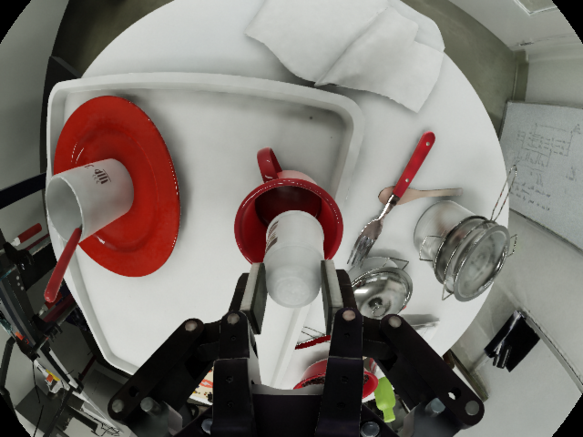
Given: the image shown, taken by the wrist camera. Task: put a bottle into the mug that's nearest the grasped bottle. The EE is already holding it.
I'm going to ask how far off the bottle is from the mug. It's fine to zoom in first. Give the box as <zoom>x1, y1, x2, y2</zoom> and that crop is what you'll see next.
<zoom>200, 120, 410, 330</zoom>
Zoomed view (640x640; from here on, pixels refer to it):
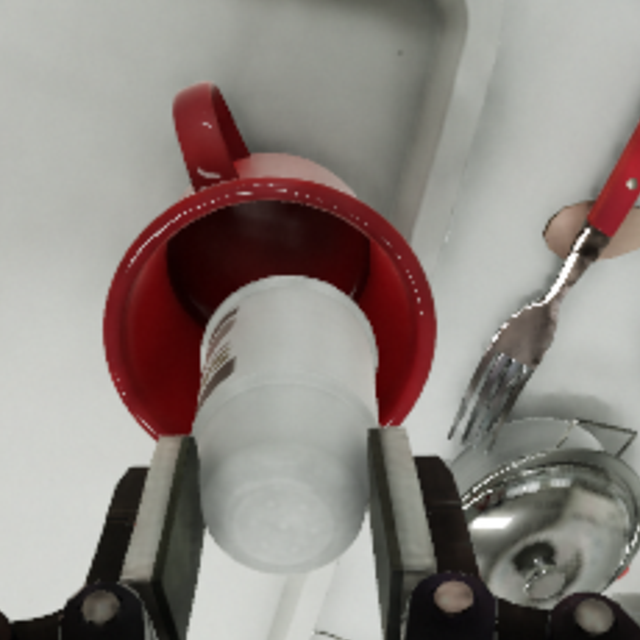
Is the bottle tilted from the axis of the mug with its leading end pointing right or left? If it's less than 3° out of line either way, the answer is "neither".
neither
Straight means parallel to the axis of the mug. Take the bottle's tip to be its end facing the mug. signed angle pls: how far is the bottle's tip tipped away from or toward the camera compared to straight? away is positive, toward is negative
+2°
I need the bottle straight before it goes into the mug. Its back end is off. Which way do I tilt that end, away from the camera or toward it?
Away from the camera.
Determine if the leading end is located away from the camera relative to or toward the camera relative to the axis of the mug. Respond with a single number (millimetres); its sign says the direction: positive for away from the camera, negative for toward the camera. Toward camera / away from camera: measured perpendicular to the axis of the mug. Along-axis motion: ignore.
0
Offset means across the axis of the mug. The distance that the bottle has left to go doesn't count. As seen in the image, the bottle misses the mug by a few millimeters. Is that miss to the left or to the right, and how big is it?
To the right, 5 mm
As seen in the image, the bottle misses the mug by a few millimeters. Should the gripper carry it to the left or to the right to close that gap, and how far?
To the left, 5 mm
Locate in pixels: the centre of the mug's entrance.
[270, 348]
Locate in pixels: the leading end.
[289, 358]
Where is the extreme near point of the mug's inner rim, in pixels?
[272, 199]
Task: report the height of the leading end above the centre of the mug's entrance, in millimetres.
7 mm
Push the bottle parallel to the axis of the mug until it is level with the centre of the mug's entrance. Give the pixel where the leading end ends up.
[288, 347]
